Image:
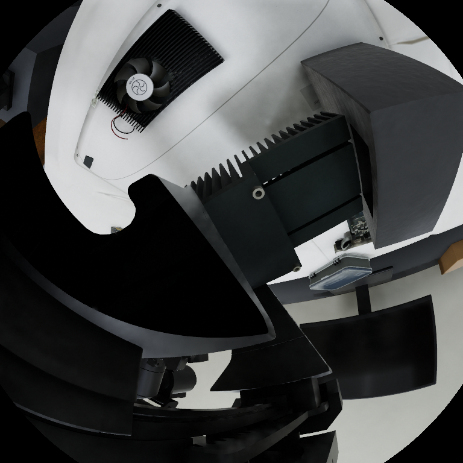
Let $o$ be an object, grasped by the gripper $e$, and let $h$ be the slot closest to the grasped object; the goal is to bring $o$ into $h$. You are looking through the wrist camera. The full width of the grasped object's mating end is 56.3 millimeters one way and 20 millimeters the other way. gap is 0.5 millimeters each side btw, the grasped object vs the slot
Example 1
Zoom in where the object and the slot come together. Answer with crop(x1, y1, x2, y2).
crop(180, 40, 380, 240)
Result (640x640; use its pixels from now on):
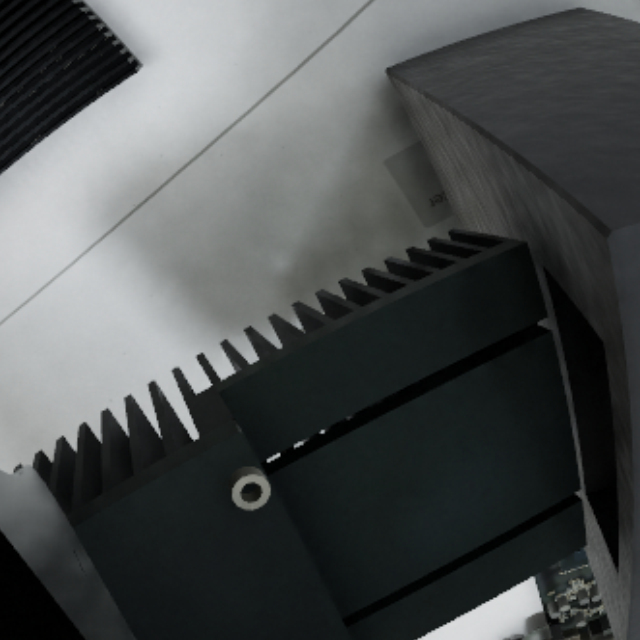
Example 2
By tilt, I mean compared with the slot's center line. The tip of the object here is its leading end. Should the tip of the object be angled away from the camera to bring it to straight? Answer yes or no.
no
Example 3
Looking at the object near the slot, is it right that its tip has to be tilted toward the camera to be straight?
Yes
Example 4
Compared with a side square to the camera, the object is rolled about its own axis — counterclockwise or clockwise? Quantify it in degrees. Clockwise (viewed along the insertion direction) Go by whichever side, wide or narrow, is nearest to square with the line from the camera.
Clockwise, 33°
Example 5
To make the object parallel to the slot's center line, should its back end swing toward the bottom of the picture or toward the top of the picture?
Up
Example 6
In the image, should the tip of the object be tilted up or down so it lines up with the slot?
down
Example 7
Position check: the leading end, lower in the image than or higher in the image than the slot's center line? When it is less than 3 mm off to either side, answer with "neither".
Higher
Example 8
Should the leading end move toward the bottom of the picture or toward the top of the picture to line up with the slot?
Down
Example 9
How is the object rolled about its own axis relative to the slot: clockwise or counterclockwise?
Counterclockwise
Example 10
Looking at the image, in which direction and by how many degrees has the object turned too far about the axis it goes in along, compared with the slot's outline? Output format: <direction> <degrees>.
counterclockwise 13
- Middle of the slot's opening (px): (594, 437)
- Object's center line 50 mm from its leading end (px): (278, 525)
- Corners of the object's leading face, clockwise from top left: (453, 228), (527, 241), (587, 545), (530, 493)
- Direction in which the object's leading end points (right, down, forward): [0.86, -0.45, -0.24]
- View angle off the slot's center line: 78°
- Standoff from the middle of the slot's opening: 7.7 mm
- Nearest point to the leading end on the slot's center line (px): (554, 450)
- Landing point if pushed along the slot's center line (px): (573, 378)
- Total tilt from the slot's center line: 20°
